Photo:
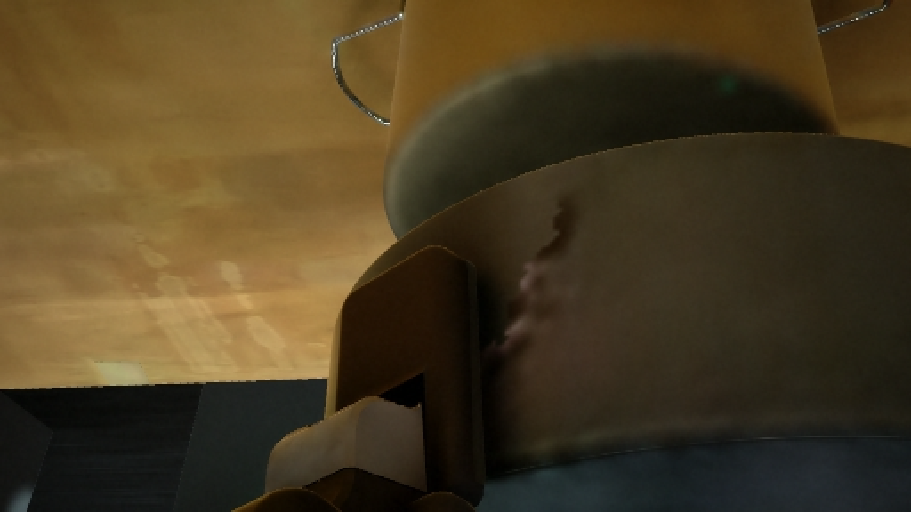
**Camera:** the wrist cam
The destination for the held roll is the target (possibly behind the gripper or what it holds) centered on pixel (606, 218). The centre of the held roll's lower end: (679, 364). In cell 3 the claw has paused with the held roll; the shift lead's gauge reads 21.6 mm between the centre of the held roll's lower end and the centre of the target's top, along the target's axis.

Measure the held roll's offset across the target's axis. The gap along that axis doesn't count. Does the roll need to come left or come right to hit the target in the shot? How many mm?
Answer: Left, 12 mm

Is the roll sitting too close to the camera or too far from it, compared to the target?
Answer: Too far

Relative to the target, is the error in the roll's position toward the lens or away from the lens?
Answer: Away from the lens

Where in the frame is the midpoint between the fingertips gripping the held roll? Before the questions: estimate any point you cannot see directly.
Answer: (500, 328)

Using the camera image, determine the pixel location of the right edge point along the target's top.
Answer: (843, 200)

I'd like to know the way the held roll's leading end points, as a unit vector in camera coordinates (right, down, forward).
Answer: [0.01, -0.82, 0.57]

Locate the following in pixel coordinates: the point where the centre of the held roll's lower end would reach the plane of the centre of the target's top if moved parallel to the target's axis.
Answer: (671, 276)

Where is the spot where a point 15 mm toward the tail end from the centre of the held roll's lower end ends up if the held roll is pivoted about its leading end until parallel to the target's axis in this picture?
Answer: (685, 432)

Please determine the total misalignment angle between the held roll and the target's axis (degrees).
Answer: 3.0°
